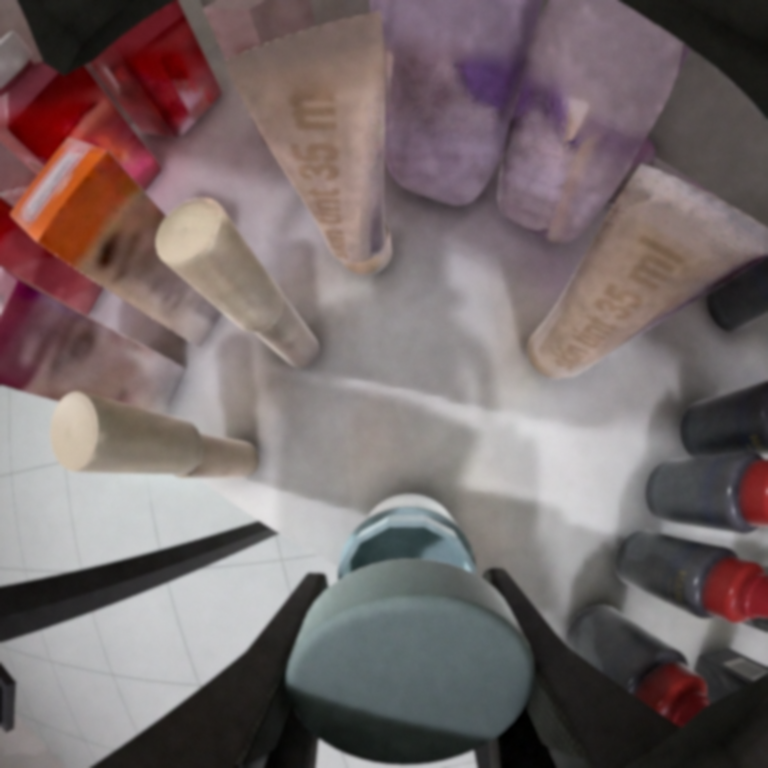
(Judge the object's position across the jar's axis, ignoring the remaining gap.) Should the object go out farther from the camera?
No
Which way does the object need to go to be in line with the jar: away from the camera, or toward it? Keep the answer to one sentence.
It needs to go toward the camera.
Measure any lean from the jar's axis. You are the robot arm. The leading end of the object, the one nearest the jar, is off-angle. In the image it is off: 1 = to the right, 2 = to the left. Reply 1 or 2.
2
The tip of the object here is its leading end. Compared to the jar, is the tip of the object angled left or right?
Left.
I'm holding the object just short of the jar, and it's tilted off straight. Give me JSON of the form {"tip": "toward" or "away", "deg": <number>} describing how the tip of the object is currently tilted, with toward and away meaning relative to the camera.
{"tip": "toward", "deg": 11}
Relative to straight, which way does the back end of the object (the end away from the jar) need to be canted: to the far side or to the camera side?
Camera side
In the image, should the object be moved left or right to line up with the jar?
Left
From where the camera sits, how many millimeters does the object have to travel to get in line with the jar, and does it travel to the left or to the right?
1.0 mm, to the left
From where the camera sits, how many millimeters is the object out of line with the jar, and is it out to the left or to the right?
1.0 mm, to the right
